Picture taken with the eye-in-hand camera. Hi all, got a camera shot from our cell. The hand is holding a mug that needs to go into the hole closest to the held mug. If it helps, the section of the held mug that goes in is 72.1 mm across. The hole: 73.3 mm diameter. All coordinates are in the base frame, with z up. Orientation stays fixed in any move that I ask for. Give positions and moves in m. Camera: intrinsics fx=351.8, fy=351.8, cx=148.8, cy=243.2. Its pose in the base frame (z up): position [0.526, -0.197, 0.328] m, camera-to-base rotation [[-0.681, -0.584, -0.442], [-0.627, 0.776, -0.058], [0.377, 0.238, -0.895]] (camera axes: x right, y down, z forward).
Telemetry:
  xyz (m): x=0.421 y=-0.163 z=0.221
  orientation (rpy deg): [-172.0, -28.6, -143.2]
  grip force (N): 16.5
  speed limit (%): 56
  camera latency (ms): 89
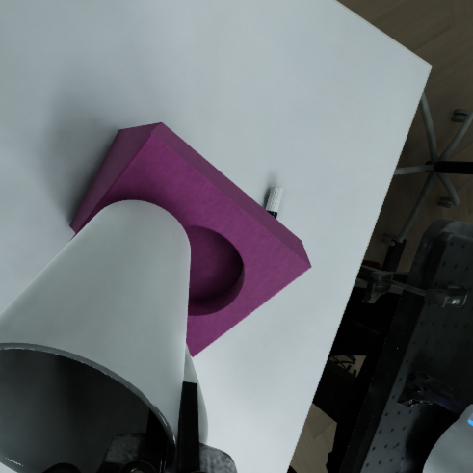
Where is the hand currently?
x=0.421 y=-0.163 z=0.221
